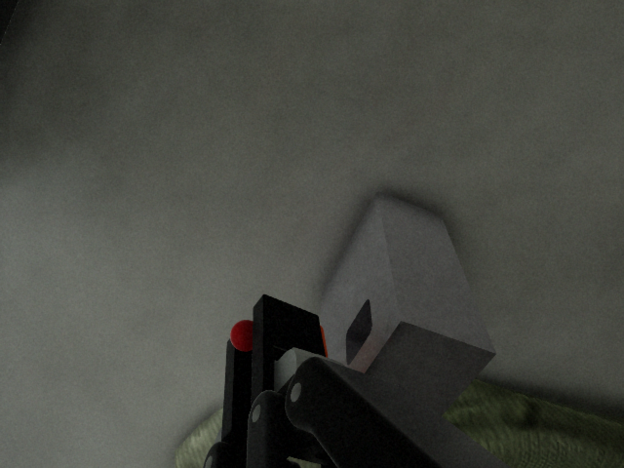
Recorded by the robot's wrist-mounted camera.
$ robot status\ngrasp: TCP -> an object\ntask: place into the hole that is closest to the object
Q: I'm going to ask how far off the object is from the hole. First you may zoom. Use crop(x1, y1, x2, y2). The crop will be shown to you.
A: crop(130, 208, 390, 468)
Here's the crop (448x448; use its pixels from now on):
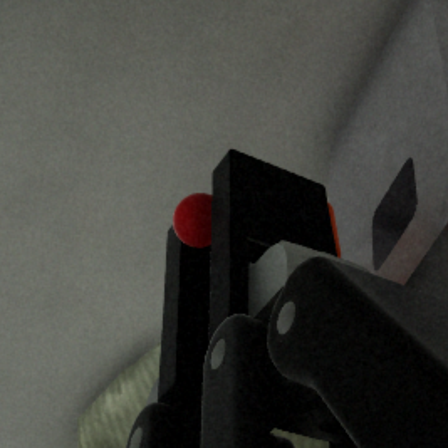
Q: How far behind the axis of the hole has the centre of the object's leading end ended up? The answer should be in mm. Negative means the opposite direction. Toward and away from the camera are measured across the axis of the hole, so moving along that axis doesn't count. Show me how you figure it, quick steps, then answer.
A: Leading end at (317, 258), hole at (393, 213)
Gap along the axis ≈ 11.7 mm
Pushed straight in, it lands at (371, 276)
Its miss has a component of 3.5 px away from the viewer
Scale that way ≈ 1.65 px/mm
Offset = 3.5 / 1.65 = 2.1 mm
Final answer: 2.1
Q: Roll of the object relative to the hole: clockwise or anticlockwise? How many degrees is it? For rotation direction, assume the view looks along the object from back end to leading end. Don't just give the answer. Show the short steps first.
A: Across its leading end, its midline runs from (292, 285) to (342, 230)
Matched to the hole, that would run from (292, 285) to (342, 230)
So it's rolled about 0°
Final answer: 0°
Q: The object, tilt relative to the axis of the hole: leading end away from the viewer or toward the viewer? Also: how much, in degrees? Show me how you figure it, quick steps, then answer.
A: If it were straight, the object would be seen about 75° from end-on
It's seen about 61° from end-on
Its back end leans 75 - 61 = 14° toward the viewer, so its leading end points away from the viewer
Final answer: 14° away
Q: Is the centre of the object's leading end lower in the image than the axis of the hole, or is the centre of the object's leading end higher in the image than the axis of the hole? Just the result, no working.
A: lower
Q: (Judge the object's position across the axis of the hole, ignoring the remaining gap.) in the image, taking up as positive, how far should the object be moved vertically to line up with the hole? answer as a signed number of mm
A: +13.0 mm
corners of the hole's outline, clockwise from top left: (412, 151), (418, 210), (373, 278), (371, 216)
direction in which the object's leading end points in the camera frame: [0.84, 0.38, 0.39]
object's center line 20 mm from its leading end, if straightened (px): (221, 228)
